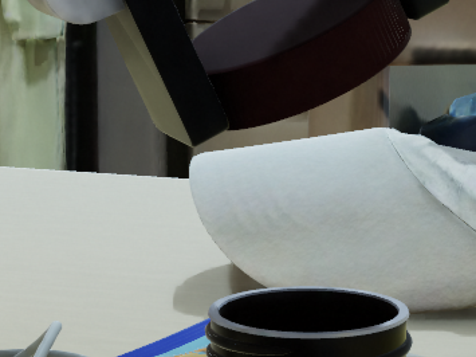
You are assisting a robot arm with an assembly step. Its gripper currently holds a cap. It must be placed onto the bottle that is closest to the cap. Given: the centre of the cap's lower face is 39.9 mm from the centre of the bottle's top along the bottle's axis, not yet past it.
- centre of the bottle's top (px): (308, 309)
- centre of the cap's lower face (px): (303, 73)
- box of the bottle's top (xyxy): [207, 285, 409, 334]
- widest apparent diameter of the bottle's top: 202 px
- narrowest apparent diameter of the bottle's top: 49 px
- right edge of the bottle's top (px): (410, 309)
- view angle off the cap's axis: 73°
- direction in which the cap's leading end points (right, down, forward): [0.40, 0.85, 0.34]
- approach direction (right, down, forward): [0.01, 0.98, 0.19]
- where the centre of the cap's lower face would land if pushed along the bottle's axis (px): (303, 292)
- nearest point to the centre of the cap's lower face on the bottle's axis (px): (308, 82)
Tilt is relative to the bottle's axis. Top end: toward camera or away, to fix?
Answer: away
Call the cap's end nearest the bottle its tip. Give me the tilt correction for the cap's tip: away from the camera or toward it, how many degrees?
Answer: Toward the camera, 12°
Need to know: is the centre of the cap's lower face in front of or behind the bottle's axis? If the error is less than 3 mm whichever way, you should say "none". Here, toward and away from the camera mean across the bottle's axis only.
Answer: behind
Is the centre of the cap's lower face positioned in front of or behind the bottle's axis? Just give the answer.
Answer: behind
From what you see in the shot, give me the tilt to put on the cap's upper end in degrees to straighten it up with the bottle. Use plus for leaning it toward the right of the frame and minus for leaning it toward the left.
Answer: 22°
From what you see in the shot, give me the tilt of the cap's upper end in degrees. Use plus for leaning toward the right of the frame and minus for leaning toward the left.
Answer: -22°
